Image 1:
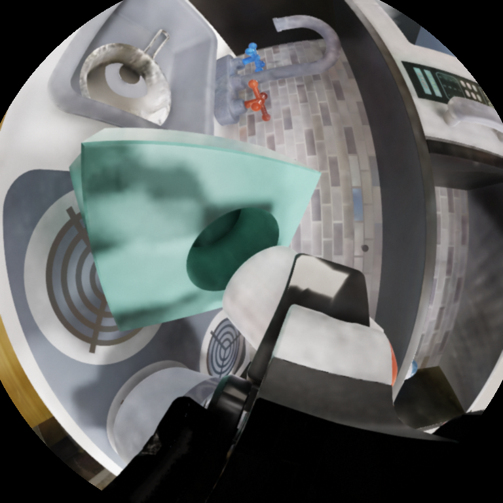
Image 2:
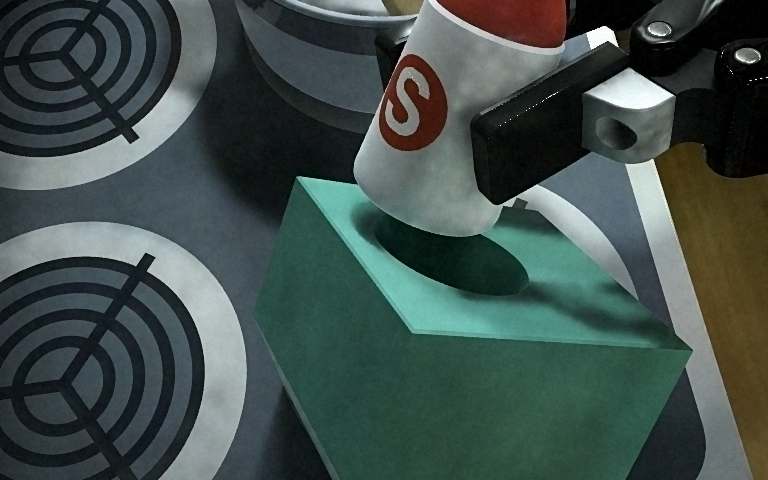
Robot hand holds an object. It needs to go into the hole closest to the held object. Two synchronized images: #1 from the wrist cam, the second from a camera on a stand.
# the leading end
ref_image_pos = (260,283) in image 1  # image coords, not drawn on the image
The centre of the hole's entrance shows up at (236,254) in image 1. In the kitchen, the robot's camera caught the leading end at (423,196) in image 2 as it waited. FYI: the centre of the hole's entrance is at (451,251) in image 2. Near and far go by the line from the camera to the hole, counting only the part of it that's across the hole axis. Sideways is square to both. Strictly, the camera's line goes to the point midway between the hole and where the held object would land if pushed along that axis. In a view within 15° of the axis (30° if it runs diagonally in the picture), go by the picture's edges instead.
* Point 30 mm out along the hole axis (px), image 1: (286,318)
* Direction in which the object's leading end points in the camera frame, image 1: [-0.58, -0.52, 0.63]
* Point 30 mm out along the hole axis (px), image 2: (497,135)
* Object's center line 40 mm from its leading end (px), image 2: (487,41)
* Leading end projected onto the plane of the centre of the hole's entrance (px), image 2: (410,232)
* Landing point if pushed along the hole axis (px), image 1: (247,267)
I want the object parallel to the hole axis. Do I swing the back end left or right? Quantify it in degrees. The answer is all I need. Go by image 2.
Left, 1.9°
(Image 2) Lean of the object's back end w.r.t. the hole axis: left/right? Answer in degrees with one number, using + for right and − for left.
1.9
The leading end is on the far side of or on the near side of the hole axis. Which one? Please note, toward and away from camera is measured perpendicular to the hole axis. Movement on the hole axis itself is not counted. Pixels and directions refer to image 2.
Far side
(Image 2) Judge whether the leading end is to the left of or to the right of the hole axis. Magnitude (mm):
Left, 10.8 mm
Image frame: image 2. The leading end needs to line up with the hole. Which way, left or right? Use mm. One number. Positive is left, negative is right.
-10.8
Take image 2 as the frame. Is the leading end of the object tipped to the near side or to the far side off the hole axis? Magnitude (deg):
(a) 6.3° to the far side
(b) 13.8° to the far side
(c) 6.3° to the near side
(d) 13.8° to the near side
a
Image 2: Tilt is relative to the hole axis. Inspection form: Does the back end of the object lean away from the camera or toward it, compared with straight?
The back end leans 6.3° toward the camera.
